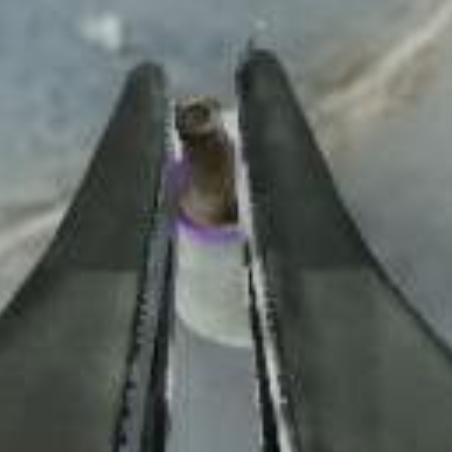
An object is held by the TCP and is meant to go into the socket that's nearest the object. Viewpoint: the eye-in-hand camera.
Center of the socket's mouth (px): (219, 187)
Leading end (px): (221, 199)
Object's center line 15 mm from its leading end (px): (205, 143)
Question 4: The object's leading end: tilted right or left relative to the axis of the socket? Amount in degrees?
0°
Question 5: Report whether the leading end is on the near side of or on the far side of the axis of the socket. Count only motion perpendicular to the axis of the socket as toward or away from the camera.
Near side
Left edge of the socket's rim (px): (166, 201)
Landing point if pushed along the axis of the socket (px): (232, 234)
